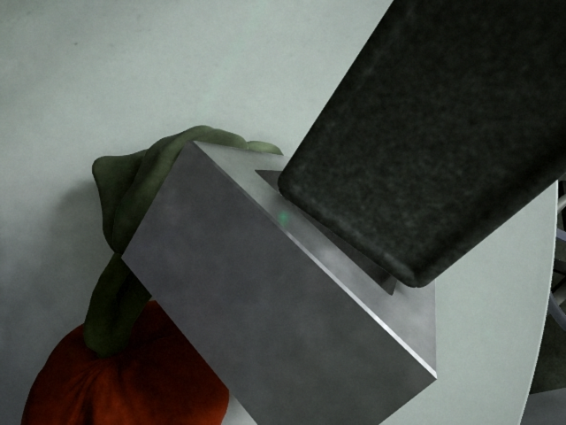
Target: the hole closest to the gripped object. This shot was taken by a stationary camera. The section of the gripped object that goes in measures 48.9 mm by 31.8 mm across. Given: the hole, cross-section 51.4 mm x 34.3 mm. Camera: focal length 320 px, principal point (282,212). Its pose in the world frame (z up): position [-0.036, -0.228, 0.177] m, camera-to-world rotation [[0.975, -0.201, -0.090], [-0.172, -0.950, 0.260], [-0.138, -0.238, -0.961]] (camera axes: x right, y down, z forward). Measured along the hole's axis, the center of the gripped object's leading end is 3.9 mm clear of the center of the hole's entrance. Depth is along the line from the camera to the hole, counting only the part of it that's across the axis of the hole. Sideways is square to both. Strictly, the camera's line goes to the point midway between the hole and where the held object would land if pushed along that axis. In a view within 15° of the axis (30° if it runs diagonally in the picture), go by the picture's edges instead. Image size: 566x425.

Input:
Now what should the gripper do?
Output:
Tilt the gripped object's tail end 10° farther from the camera, pivoting on its leading end. Turn it 15° clockwise, as seen from its tail end. Shift the gripped object 3.3 mm left. Then push it straight in.
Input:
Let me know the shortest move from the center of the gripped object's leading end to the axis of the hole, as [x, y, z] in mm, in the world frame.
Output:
[-1.9, 2.8, -0.2]
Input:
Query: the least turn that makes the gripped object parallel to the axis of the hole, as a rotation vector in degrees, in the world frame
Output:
[-6, 8, 1]
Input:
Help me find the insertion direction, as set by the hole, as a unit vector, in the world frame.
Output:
[-0.74, -0.52, -0.43]
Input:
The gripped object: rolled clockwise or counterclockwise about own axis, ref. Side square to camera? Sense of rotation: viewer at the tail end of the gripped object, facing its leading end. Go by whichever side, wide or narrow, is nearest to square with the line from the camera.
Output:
Counterclockwise
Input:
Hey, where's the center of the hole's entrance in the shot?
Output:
(334,220)
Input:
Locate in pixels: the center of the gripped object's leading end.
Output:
(349,218)
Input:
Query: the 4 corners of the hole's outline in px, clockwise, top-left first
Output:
(251,168), (297,171), (403,264), (391,296)
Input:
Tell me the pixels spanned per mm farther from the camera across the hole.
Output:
0.8
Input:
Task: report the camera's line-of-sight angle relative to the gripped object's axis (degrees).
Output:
66°
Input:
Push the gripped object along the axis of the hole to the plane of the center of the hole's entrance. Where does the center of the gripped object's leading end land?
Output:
(341,227)
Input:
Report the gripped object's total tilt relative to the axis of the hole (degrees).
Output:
10°
